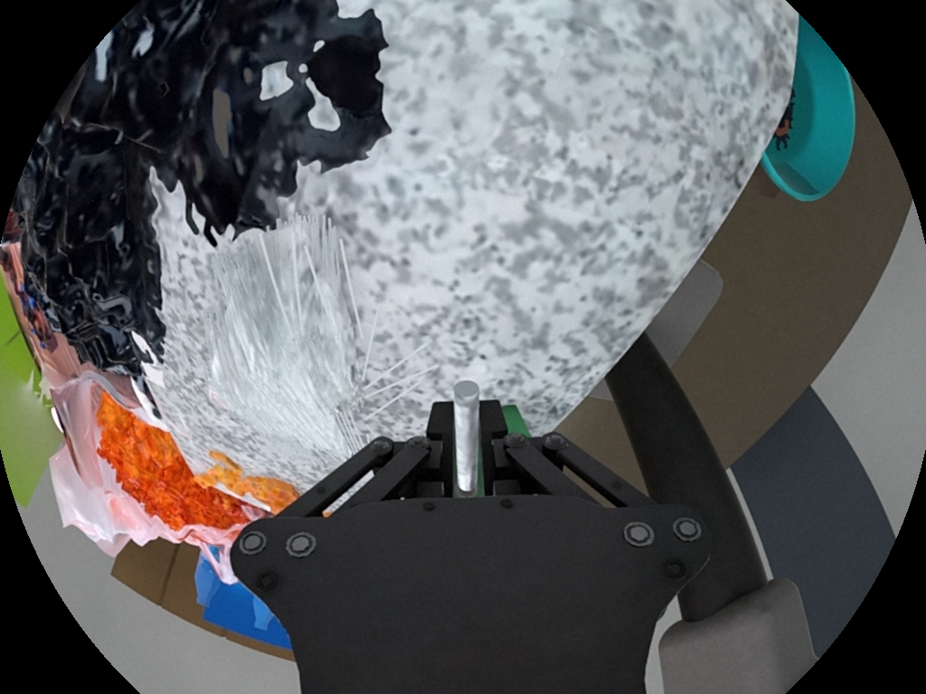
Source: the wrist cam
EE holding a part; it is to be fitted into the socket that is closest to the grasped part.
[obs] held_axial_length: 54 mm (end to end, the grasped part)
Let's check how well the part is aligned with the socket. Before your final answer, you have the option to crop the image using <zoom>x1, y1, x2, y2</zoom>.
<zoom>420, 420, 520, 520</zoom>
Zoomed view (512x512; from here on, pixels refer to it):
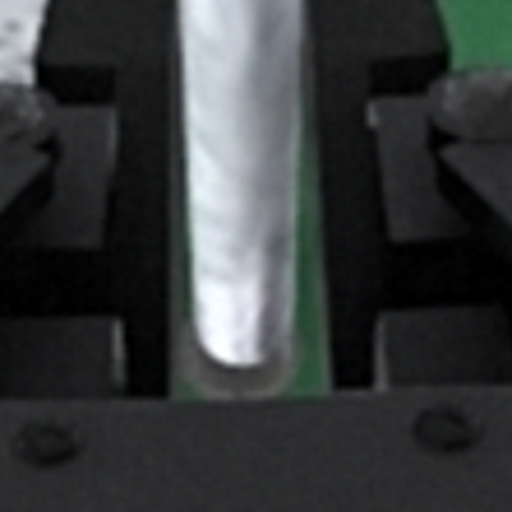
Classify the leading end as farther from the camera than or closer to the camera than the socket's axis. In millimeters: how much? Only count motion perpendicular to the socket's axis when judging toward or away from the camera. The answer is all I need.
closer, 2 mm
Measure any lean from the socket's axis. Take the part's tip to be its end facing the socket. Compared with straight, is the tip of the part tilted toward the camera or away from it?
The tip is tilted 4.7° toward the camera.
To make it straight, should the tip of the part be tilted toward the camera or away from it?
The tip should be tilted 4.7° away from the camera.
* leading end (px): (244, 324)
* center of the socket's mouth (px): (239, 349)
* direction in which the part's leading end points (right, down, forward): [0.02, 0.83, 0.56]
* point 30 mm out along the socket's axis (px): (237, 169)
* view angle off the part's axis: 32.3 degrees
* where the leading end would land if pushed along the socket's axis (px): (244, 370)
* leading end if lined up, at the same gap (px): (239, 302)
